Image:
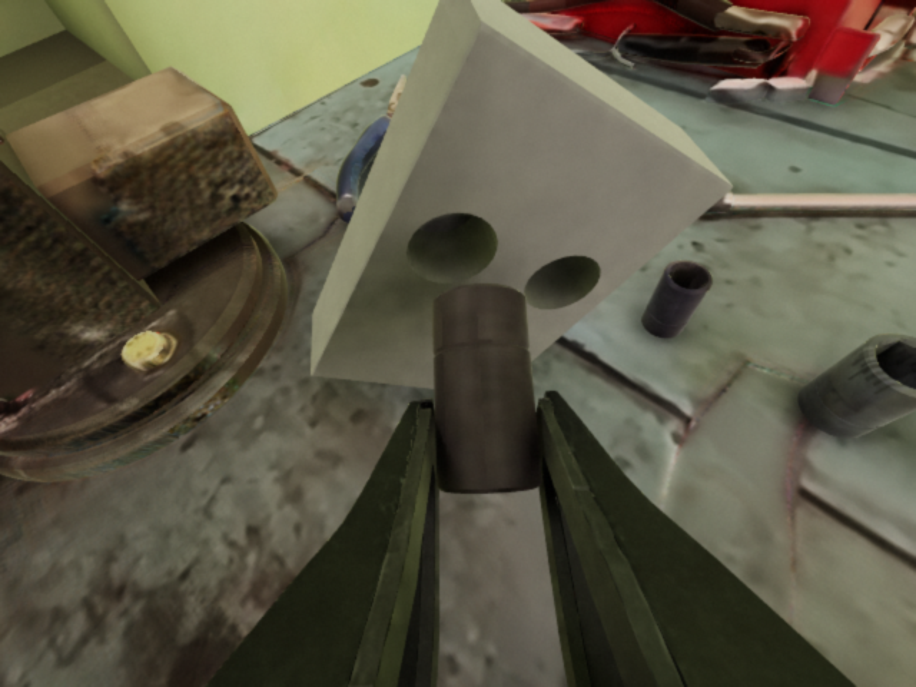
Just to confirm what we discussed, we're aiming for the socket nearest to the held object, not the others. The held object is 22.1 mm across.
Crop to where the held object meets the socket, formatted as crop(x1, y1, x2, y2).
crop(240, 80, 740, 580)
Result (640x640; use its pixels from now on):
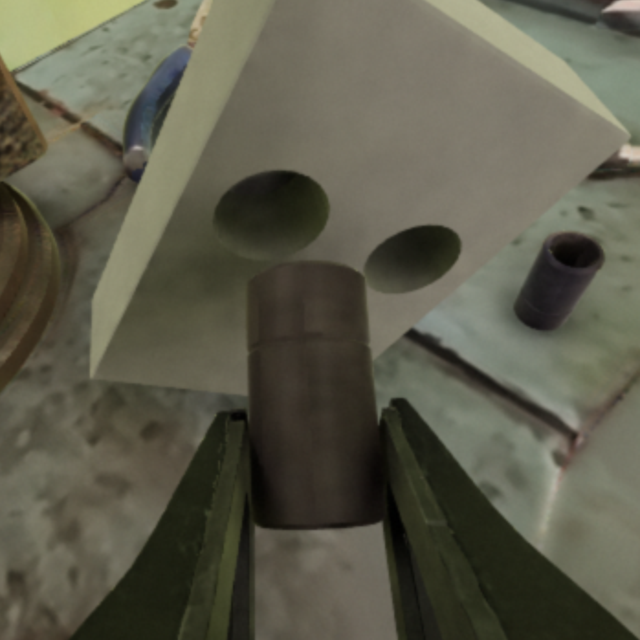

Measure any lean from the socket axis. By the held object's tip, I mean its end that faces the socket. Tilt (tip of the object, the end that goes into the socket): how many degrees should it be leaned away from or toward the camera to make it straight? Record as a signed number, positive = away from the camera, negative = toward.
18°

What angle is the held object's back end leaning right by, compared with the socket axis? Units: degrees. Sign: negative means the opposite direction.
-10

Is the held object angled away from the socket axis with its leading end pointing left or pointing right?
right

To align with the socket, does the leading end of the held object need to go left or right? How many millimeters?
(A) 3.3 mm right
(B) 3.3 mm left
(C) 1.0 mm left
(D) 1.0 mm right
B

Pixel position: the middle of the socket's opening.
[271, 219]

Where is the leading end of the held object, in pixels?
[304, 281]

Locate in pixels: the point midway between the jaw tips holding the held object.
[312, 429]

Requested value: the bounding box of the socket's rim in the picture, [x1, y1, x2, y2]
[212, 169, 329, 260]

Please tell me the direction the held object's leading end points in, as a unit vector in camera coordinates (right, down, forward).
[-0.04, -0.97, 0.25]

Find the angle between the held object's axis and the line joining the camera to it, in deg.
70

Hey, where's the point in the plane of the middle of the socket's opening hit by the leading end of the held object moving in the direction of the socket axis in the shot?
[287, 215]

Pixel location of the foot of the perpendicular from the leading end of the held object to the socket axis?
[287, 285]
